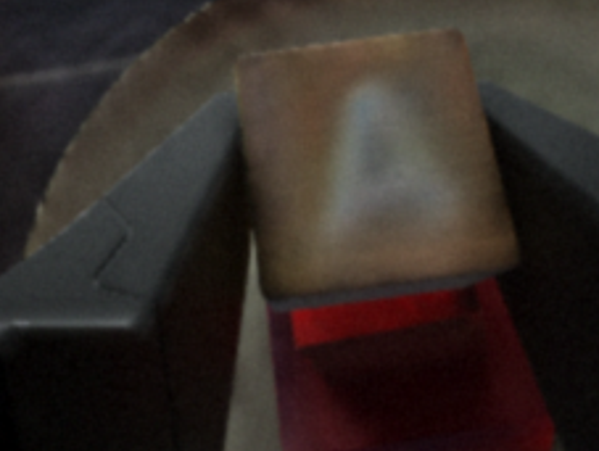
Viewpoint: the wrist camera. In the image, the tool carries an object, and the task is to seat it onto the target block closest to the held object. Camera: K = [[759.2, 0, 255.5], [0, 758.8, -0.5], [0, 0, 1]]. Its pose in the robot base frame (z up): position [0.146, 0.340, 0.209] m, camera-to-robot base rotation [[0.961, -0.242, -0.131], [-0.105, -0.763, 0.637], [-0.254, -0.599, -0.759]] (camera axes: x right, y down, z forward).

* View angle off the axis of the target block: 21.5°
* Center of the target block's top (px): (368, 238)
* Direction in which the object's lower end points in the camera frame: [0.06, 0.42, 0.91]
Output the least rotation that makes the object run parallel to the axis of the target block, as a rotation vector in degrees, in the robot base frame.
[-15, -10, 0]
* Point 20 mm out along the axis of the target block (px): (349, 189)
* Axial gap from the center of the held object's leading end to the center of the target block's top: 16.9 mm
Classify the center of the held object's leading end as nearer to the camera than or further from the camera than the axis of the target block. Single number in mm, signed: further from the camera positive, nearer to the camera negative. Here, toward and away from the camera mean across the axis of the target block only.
0.0
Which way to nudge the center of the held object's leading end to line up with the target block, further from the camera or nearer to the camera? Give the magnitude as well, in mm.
0.0 mm
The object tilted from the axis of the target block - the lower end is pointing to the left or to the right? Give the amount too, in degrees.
Left, 7.0°
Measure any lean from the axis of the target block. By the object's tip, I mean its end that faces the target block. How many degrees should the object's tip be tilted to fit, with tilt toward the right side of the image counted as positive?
7.0°
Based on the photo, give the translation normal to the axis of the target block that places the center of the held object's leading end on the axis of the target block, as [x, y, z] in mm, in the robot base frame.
[-0.1, 0.0, 0.0]
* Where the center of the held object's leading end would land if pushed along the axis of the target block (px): (369, 238)
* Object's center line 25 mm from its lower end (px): (366, 160)
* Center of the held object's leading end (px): (353, 198)
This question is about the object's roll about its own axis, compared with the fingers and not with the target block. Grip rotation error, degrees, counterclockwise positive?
+5.1°
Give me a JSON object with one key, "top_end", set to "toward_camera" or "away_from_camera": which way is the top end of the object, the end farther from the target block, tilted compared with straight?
{"top_end": "toward_camera"}
